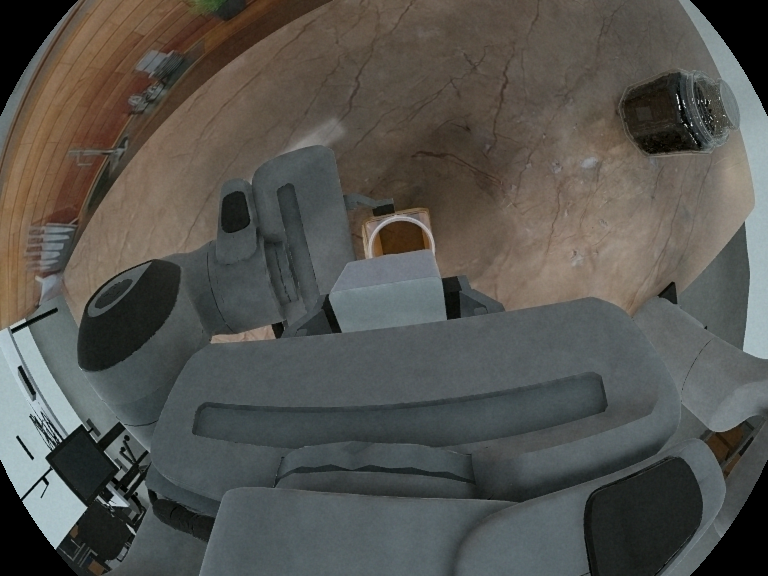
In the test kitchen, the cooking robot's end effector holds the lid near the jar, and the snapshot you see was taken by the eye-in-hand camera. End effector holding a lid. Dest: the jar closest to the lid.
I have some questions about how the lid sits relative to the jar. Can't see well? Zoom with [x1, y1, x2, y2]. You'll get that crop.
[300, 190, 490, 380]
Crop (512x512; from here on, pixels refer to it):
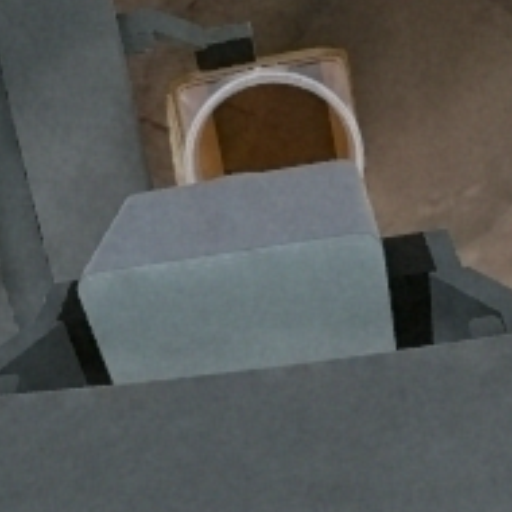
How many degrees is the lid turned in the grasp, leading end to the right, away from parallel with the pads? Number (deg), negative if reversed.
1
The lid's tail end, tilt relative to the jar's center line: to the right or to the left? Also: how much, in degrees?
left, 2 degrees
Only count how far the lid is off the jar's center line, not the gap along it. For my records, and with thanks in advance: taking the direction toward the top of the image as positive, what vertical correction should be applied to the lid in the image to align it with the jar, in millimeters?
+19.0 mm
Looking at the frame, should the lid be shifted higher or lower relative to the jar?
Higher
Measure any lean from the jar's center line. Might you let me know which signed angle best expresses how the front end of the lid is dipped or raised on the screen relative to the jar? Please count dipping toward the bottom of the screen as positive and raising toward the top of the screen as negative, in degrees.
-16°
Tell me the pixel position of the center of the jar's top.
(274, 164)
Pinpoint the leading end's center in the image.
(259, 277)
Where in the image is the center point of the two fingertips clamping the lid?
(251, 280)
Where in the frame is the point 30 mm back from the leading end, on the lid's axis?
(253, 362)
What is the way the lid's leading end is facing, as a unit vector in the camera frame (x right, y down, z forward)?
[0.08, -0.53, 0.84]
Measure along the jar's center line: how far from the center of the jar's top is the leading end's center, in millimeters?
Hard to tell when looking along the axis: roughly 38 to 60 mm. A look from the side would help.
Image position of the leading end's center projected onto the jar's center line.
(276, 194)
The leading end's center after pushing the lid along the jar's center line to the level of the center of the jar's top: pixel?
(261, 232)
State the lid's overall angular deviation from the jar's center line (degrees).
16 degrees
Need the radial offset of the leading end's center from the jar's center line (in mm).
19.3 mm
